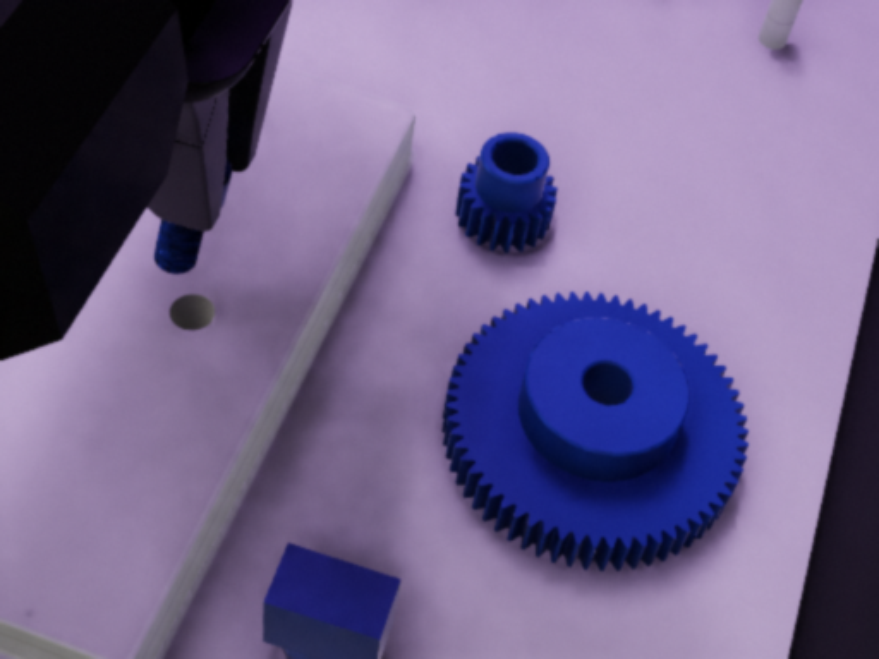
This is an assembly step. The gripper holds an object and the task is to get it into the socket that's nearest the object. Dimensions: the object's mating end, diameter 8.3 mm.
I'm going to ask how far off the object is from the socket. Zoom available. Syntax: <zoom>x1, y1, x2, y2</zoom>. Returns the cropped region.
<zoom>60, 180, 240, 360</zoom>
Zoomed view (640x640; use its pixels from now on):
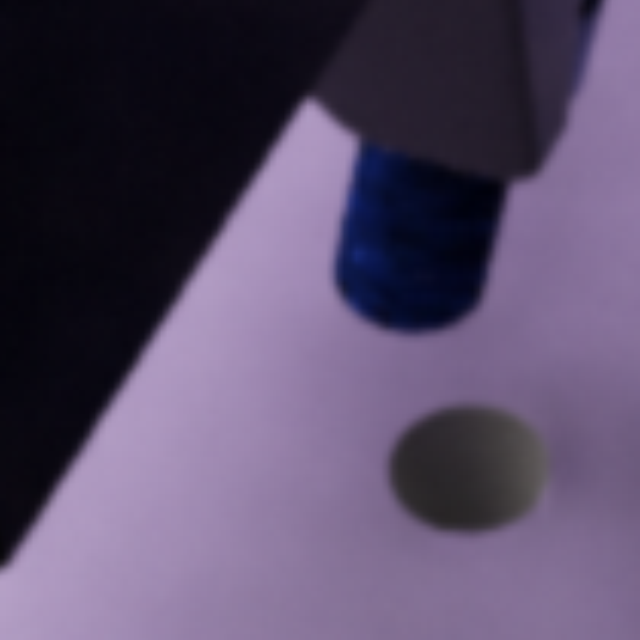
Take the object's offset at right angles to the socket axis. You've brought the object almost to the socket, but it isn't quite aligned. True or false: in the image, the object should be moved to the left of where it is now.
False
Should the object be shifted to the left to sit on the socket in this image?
No
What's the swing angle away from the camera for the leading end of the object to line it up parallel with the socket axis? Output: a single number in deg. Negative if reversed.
-2.6
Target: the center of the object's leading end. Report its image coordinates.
(408, 277)
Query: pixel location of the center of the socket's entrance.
(469, 467)
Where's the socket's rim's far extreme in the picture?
(465, 405)
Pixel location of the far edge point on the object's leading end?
(406, 216)
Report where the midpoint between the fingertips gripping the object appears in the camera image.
(512, 16)
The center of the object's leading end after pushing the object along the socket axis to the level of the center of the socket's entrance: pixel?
(420, 468)
